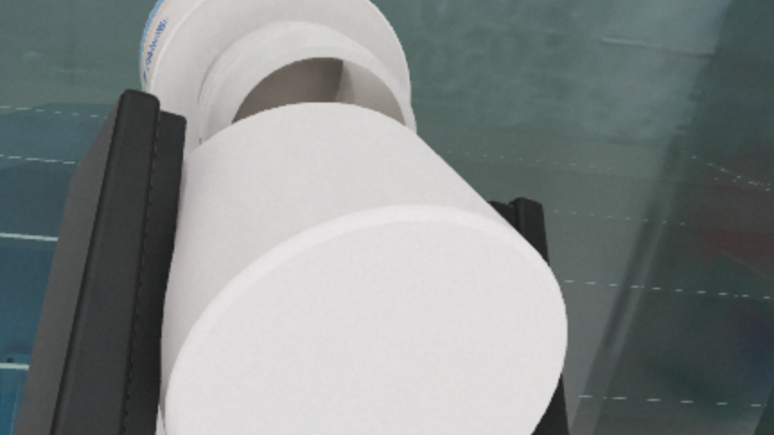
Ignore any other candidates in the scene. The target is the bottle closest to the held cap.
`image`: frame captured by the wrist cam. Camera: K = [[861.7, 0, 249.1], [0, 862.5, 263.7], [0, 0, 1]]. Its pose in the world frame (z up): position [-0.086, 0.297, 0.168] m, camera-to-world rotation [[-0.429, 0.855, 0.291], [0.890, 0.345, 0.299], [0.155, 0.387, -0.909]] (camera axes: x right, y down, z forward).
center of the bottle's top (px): (318, 150)
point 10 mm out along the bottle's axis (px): (337, 173)
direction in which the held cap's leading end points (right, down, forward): [-0.23, -0.50, 0.84]
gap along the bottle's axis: 10 mm
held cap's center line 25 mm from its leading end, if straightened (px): (355, 362)
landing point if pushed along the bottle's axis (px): (285, 232)
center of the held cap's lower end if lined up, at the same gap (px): (336, 172)
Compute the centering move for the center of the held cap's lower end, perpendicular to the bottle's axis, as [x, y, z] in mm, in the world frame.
[-11.6, -1.1, 0.0]
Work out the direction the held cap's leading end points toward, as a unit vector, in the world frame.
[-0.09, -0.12, -0.99]
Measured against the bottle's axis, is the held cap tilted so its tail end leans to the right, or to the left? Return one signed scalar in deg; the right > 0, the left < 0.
4.2
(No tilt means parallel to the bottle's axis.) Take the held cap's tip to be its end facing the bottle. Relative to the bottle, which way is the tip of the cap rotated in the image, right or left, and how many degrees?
Left, 4.2 degrees
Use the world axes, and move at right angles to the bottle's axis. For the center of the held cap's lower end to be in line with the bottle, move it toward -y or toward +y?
-y
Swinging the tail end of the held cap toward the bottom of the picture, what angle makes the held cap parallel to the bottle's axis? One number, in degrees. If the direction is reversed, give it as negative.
-7.6
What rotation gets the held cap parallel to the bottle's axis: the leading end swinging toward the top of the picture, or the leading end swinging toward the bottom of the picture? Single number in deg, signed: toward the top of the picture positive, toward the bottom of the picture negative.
-7.6
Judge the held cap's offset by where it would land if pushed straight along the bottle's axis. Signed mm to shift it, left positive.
-4 mm
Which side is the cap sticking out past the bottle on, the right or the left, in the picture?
left
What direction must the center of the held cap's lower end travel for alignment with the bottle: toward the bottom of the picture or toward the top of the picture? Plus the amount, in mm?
up, 11 mm
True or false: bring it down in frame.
False
